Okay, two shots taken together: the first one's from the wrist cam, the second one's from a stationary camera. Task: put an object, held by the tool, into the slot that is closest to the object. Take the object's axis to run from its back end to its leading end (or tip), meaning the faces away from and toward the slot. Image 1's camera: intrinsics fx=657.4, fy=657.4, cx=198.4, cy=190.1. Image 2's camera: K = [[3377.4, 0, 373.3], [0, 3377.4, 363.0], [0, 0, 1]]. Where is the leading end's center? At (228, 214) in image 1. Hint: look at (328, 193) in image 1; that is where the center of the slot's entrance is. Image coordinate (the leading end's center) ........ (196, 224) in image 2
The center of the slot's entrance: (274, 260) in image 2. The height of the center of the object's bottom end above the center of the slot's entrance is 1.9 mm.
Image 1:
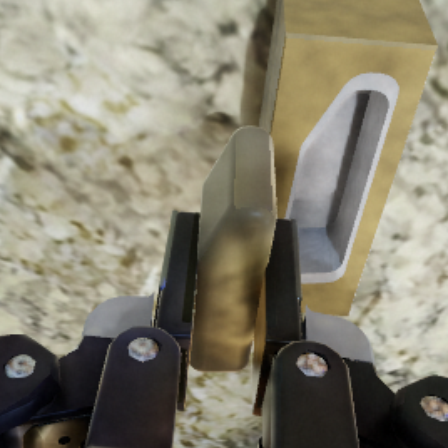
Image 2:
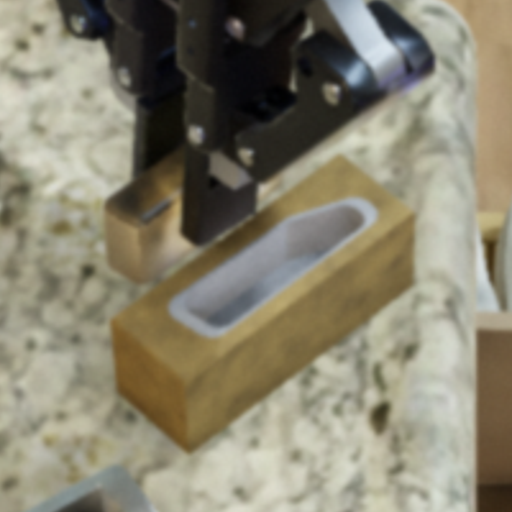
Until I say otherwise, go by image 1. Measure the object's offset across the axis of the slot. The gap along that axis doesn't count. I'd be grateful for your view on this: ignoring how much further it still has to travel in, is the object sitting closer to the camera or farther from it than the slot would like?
farther

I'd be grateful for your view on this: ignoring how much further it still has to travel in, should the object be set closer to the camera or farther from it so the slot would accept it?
closer

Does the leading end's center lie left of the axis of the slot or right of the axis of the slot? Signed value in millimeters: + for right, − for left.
-23.0

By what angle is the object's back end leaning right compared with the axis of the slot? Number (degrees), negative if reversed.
0

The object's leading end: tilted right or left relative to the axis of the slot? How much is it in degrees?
0°
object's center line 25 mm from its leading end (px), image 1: (224, 298)
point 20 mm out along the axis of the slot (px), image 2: (272, 212)
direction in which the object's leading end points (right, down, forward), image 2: [0.00, 0.59, 0.80]
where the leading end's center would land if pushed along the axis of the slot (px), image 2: (196, 228)
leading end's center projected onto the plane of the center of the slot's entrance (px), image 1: (228, 209)

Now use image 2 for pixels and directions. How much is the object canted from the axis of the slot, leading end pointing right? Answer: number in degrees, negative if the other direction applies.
0
